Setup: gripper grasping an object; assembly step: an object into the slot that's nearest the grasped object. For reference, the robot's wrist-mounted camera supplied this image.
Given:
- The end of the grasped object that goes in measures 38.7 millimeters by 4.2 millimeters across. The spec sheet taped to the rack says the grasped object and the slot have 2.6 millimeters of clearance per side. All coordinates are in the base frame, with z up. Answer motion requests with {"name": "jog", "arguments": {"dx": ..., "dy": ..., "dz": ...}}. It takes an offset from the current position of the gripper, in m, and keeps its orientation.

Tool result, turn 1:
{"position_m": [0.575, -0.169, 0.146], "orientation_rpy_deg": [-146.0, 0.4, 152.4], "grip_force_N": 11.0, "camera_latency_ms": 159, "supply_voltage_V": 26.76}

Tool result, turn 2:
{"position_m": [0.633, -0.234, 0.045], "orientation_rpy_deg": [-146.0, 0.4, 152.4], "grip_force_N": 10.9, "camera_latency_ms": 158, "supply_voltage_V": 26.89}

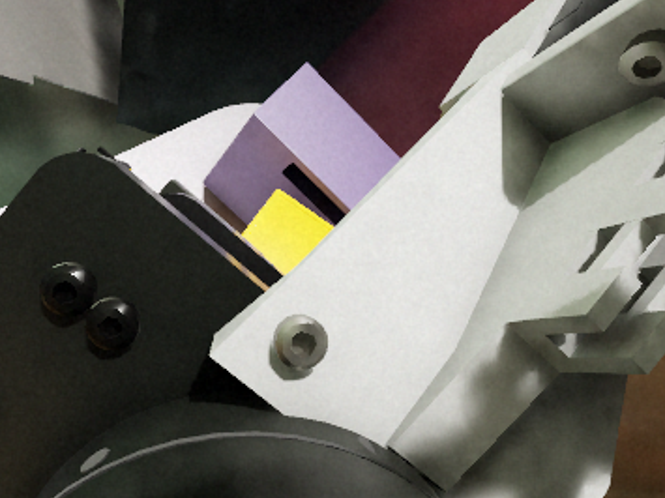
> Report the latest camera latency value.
158 ms
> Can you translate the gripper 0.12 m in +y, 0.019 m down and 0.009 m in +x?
{"name": "jog", "arguments": {"dx": 0.009, "dy": 0.120, "dz": -0.019}}
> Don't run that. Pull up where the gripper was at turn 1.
[0.575, -0.169, 0.146]
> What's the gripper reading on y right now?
-0.234 m
